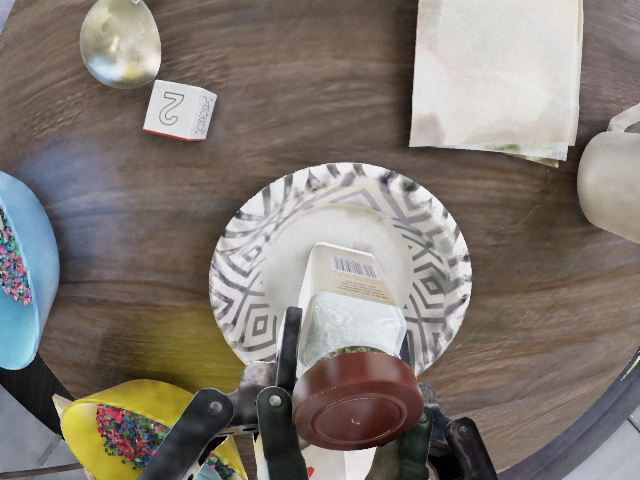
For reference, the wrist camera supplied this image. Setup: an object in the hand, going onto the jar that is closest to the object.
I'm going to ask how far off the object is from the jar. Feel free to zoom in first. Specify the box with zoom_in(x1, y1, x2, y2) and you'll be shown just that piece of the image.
zoom_in(250, 270, 460, 480)
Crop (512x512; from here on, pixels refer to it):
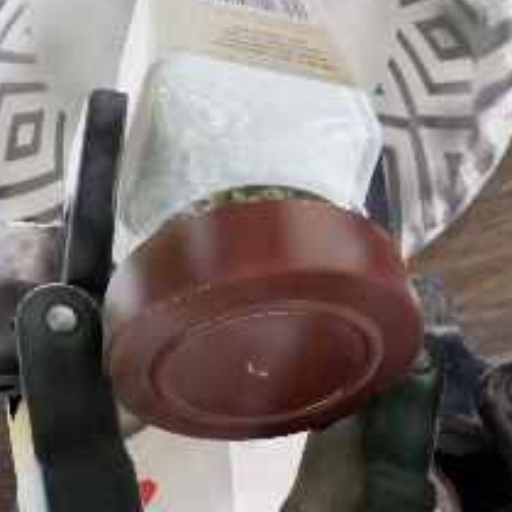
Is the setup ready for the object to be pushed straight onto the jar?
Not yet. Swing the object's rear end 8.9° toward the viewer, pivoting on its leading end. Then push it straight on.
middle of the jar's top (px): (253, 274)
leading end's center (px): (256, 301)
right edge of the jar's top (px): (378, 251)
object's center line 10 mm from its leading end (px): (265, 356)
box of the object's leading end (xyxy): [104, 197, 404, 379]
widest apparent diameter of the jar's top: 253 px
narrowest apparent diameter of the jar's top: 182 px
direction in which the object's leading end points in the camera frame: [-0.04, -0.43, 0.90]
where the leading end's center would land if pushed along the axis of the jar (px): (252, 275)
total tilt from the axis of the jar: 8.9°
